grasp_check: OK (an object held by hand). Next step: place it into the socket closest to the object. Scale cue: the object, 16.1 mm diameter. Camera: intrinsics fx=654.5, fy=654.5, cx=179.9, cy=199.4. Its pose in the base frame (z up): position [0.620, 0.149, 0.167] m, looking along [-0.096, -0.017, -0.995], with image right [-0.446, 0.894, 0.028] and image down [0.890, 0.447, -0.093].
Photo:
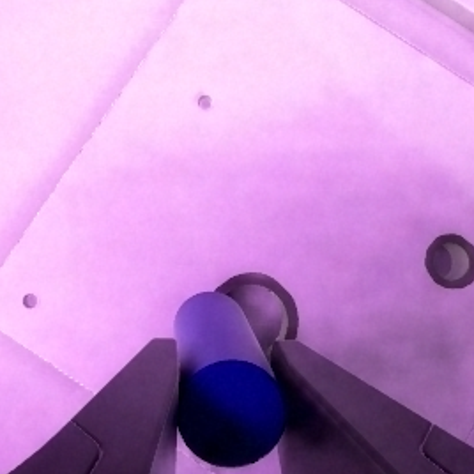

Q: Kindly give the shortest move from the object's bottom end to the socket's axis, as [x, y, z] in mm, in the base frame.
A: [-4.9, 8.8, 0.0]
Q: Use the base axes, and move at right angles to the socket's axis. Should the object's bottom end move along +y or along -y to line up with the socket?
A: +y
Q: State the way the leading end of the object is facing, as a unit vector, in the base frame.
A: [-0.14, -0.06, -0.99]
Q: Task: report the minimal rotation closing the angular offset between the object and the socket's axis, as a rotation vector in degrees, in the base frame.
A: [4, -8, 0]
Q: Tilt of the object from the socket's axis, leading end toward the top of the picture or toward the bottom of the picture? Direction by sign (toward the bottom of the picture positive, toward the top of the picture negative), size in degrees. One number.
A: -9
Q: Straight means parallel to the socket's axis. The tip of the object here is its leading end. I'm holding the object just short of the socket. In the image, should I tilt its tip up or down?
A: Down
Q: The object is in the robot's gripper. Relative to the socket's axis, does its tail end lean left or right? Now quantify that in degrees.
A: 0°
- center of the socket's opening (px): (251, 322)
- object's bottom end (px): (209, 327)
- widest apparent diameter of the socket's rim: 76 px
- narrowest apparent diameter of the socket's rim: 73 px
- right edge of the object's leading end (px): (246, 327)
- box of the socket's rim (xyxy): [214, 284, 288, 359]
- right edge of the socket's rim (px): (288, 321)
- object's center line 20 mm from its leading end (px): (216, 354)
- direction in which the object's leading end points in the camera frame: [-0.02, -0.06, 1.00]
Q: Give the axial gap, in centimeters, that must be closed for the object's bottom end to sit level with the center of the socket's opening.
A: Hard to tell from nearly end-on: roughly 0.30 to 2.00 cm. A look from the side would settle it.
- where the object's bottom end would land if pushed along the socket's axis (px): (207, 324)
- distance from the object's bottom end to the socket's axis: 1.01 cm
